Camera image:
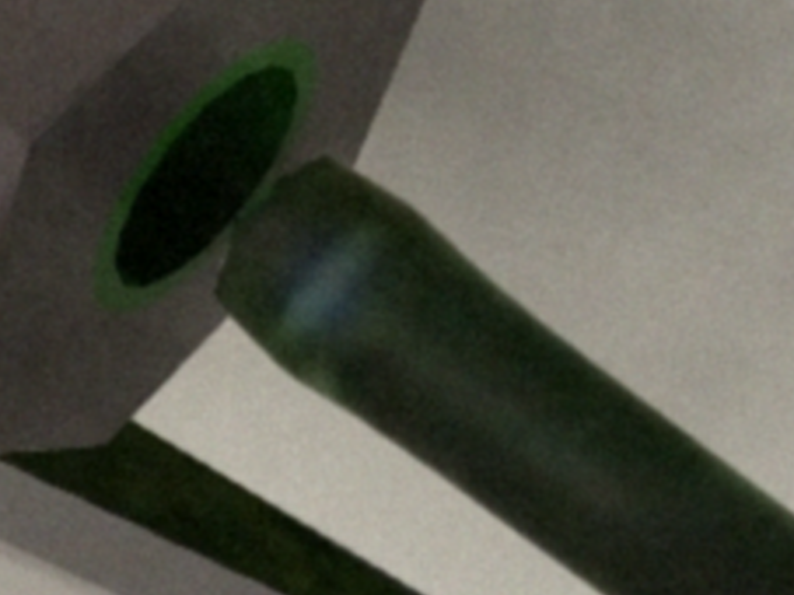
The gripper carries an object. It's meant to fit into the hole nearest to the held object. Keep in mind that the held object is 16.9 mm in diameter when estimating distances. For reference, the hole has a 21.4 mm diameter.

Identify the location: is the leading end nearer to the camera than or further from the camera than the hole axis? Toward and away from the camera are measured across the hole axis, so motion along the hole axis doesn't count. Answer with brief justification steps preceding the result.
Leading end at [258, 219], hole at [208, 177]
Gap along the axis ≈ 2.8 mm
Pushed straight in, it lands at [233, 200]
Its miss has a component of 33.7 px further from the camera
Scale that way ≈ 4.27 px/mm
Offset = 33.7 / 4.27 = 7.9 mm
=> Further
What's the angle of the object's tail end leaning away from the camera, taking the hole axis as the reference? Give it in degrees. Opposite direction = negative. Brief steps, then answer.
If it were straight, the object would be seen about 71° from end-on
It's seen about 71° from end-on
Its tail end leans 71 - 71 = 0°
=> 0
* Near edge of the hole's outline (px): [167, 146]
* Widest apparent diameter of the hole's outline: 272 px
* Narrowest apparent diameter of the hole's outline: 96 px
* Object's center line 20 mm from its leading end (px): [445, 361]
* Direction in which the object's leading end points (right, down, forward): [-0.78, -0.56, 0.27]
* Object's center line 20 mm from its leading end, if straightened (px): [444, 361]
